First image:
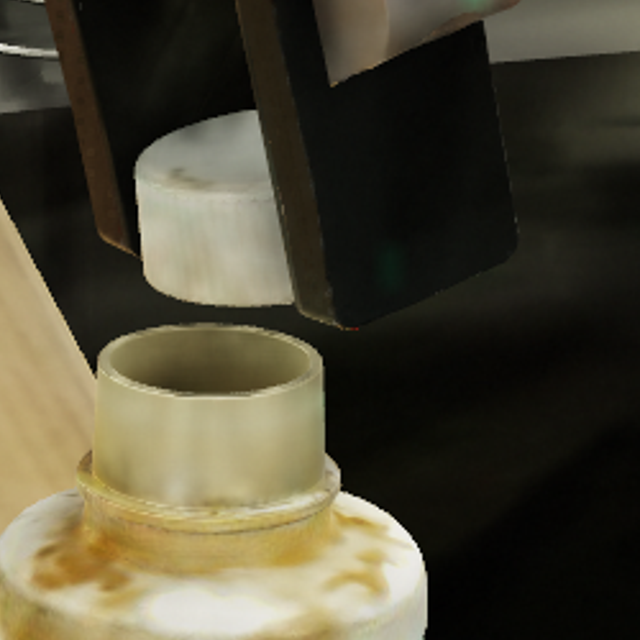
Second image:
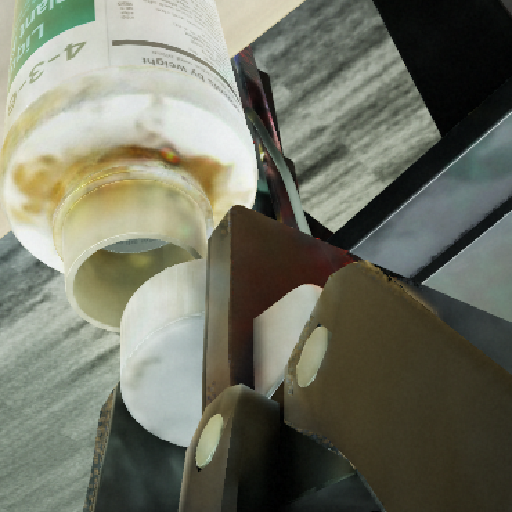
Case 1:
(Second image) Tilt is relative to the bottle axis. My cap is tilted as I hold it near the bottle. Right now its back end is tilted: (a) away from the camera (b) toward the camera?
b
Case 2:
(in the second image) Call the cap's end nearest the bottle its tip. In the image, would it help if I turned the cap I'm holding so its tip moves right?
No
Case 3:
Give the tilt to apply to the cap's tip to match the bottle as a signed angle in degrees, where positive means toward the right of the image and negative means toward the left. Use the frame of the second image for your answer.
-4°
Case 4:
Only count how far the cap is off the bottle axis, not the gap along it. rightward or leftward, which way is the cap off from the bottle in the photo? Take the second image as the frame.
rightward
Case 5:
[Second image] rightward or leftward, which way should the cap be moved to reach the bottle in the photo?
leftward
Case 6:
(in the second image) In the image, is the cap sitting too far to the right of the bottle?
Yes
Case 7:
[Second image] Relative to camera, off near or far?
Far
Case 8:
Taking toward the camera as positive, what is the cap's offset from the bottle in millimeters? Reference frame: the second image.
-3.0 mm
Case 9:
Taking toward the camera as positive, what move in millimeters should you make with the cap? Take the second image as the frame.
3.0 mm
